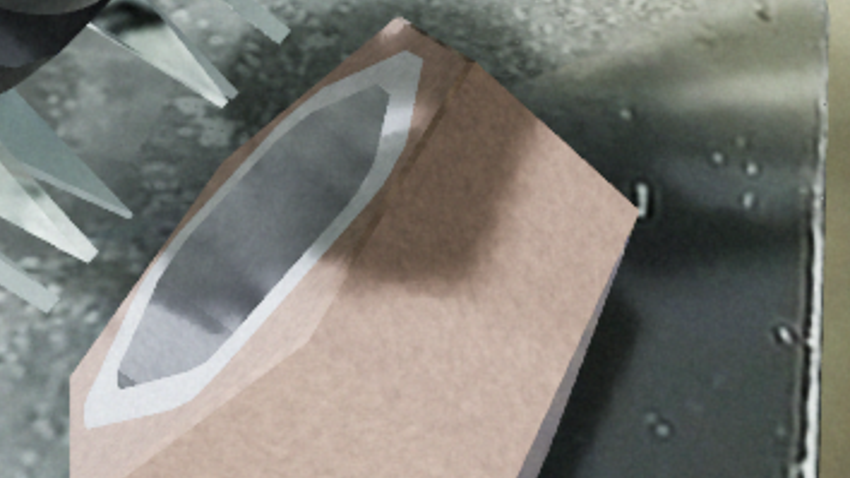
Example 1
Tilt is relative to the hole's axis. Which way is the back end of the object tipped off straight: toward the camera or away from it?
The back end is tipped away from the camera.

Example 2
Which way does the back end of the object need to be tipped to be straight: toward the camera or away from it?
The back end needs to be tipped toward the camera.

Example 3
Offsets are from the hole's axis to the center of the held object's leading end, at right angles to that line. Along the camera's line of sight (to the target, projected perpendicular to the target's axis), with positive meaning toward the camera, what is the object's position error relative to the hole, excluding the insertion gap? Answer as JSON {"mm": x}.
{"mm": 4}

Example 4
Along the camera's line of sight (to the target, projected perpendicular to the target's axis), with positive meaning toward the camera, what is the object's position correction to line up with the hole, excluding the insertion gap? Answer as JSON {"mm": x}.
{"mm": -4}
